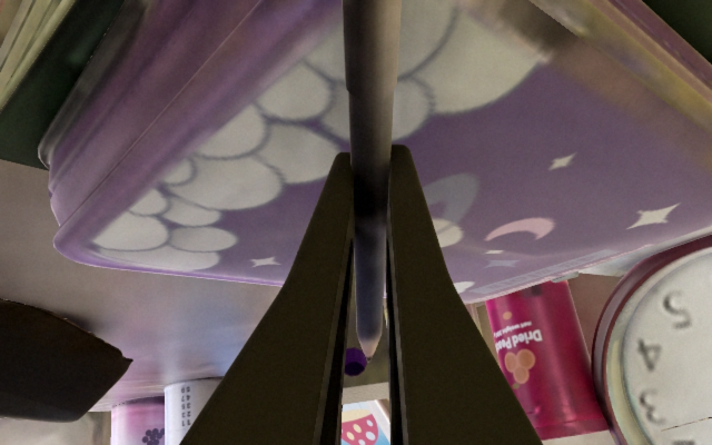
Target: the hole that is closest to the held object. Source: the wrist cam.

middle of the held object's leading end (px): (369, 360)
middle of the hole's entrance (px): (352, 361)
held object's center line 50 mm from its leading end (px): (369, 285)
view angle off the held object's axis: 21°
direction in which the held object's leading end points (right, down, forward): [0.02, 0.56, 0.83]
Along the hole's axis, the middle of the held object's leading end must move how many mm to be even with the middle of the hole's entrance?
Hard to tell from nearly end-on: probably 0 to 14 mm. A side view would help.
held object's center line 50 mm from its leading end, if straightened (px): (369, 323)
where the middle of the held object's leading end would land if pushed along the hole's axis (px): (369, 362)
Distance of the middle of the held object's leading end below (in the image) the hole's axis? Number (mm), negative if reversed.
0
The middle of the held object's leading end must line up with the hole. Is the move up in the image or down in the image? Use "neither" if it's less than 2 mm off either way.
neither
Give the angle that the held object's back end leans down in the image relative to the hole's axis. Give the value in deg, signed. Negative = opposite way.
-11
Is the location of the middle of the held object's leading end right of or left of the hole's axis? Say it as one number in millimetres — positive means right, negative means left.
5
